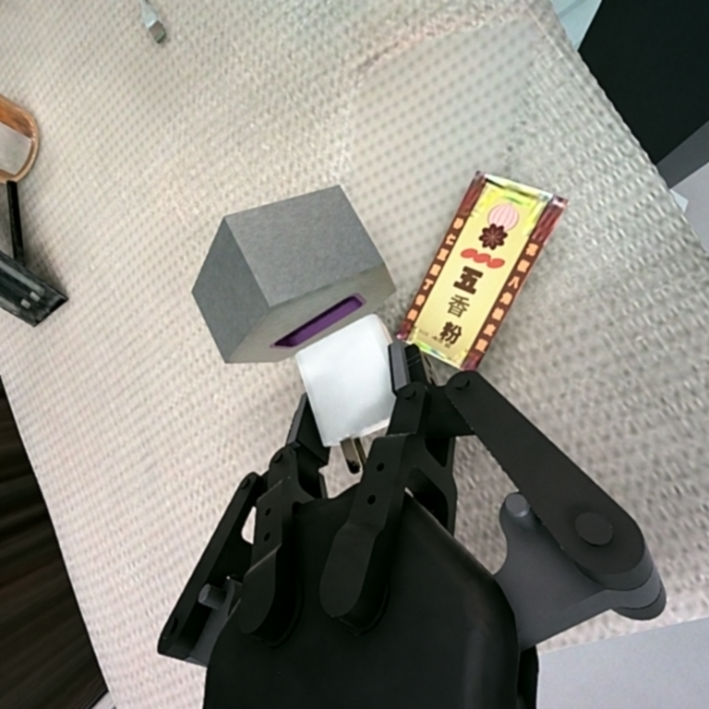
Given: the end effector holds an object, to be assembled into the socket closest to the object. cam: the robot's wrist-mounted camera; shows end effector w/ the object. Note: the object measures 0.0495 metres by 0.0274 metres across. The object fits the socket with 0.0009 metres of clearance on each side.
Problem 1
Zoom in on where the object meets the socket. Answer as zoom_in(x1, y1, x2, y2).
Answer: zoom_in(240, 230, 460, 450)
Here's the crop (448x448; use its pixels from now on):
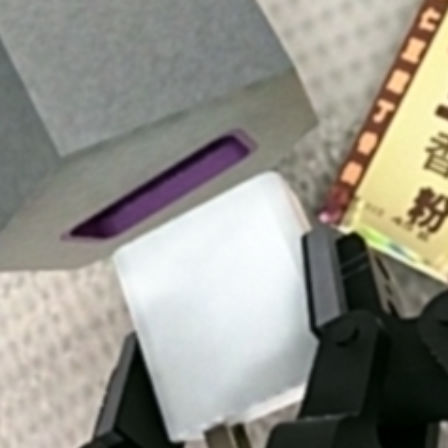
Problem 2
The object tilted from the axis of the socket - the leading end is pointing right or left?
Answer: Right
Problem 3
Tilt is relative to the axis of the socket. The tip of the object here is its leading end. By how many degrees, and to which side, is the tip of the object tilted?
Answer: 7° to the right
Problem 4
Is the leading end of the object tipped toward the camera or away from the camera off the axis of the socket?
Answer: Away
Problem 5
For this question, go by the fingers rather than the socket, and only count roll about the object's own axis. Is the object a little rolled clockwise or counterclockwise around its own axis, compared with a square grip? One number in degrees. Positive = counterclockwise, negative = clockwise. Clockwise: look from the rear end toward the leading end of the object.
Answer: -10
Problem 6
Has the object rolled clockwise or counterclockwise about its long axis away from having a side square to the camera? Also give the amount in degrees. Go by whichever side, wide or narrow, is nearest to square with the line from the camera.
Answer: Counterclockwise, 14°
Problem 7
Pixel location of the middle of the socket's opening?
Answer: (163, 191)
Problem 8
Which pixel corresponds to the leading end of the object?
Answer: (207, 226)
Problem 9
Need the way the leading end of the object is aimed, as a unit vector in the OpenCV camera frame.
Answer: [-0.34, -0.87, 0.36]
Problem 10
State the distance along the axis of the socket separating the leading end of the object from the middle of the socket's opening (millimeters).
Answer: 14.3 mm
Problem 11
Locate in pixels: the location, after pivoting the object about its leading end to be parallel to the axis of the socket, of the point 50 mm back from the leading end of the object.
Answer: (295, 391)
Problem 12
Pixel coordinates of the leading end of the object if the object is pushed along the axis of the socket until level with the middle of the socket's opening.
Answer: (183, 181)
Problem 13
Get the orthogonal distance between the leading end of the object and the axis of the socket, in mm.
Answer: 6.3 mm
